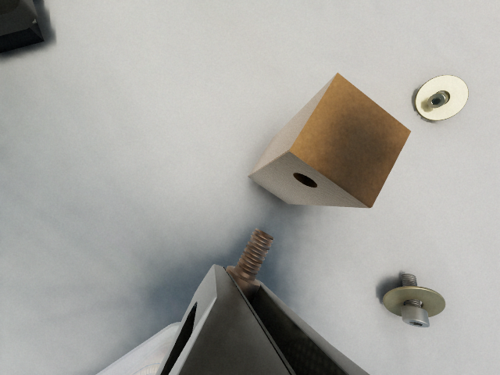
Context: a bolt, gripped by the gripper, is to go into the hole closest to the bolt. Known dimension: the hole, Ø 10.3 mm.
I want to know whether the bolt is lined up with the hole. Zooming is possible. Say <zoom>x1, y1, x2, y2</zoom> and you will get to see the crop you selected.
<zoom>190, 100, 390, 300</zoom>
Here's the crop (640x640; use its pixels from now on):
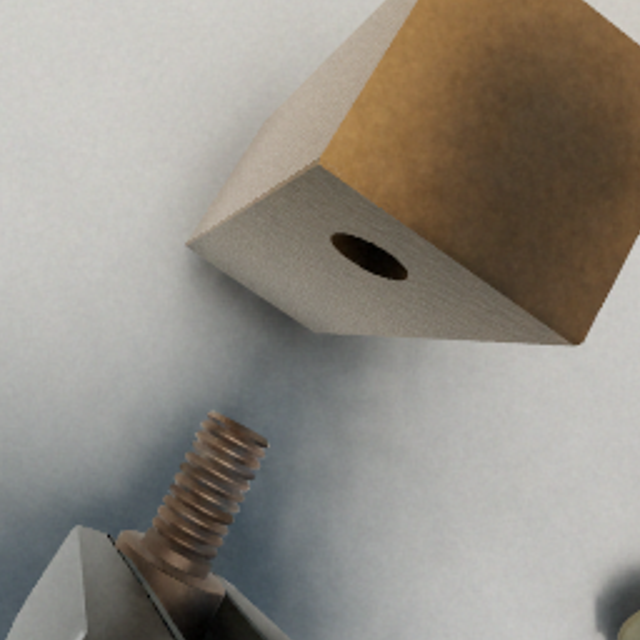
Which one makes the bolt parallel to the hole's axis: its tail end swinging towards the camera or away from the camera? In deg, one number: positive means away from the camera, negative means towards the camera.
0
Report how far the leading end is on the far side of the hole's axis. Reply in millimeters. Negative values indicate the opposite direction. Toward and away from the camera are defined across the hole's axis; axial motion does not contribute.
-3.4
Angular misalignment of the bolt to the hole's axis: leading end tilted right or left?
left
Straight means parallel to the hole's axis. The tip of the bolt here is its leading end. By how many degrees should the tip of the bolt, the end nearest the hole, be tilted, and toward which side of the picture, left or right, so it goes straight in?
5° to the right
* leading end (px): [240, 424]
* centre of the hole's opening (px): [368, 257]
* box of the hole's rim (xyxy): [330, 232, 408, 280]
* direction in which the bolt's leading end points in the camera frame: [0.46, -0.87, 0.17]
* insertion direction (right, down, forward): [0.53, -0.83, 0.15]
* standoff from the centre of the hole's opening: 25.4 mm
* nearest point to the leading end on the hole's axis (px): [261, 438]
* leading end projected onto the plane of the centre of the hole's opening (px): [352, 237]
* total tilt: 5 degrees
